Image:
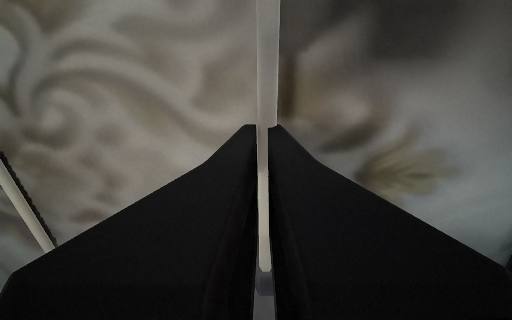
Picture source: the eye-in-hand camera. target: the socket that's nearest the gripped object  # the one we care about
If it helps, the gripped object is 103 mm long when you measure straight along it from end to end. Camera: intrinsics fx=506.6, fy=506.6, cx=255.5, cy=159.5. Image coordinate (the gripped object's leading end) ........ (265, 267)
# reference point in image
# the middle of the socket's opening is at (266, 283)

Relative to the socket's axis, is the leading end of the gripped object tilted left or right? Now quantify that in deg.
1.0° left
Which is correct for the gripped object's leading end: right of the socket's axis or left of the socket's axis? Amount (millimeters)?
0.1 mm left
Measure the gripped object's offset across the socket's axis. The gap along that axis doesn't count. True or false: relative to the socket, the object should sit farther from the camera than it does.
False
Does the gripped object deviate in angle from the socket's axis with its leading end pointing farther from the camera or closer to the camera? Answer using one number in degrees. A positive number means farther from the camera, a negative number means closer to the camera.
0.9
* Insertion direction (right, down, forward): [0.03, 0.67, 0.74]
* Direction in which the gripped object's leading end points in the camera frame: [0.01, 0.66, 0.75]
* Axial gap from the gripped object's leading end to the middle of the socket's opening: 2.2 mm
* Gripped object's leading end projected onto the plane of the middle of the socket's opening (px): (266, 270)
